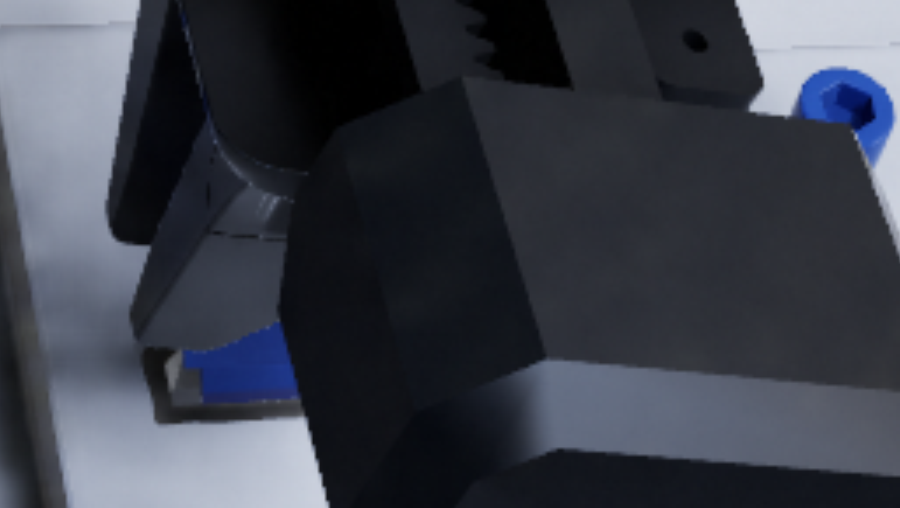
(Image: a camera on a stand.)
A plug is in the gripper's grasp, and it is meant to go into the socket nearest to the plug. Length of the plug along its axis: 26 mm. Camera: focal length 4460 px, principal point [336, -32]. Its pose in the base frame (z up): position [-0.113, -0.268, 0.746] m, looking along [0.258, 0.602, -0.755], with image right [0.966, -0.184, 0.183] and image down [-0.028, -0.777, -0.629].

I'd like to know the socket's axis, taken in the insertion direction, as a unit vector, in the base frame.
[0.00, 0.00, -1.00]
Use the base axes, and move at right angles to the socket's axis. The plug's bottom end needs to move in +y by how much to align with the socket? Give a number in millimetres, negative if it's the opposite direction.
+3.0
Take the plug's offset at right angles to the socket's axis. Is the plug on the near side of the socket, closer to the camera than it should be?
Yes
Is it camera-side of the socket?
Yes.
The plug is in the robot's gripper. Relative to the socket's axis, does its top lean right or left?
left
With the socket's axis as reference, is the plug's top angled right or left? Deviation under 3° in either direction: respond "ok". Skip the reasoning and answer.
left
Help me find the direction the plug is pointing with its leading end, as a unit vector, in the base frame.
[0.16, -0.05, -0.99]
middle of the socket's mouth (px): [239, 367]
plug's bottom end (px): [267, 373]
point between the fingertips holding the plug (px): [167, 296]
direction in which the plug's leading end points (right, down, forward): [-0.01, 0.65, 0.76]
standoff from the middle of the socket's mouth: 2.9 mm
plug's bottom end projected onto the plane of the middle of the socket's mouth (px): [263, 386]
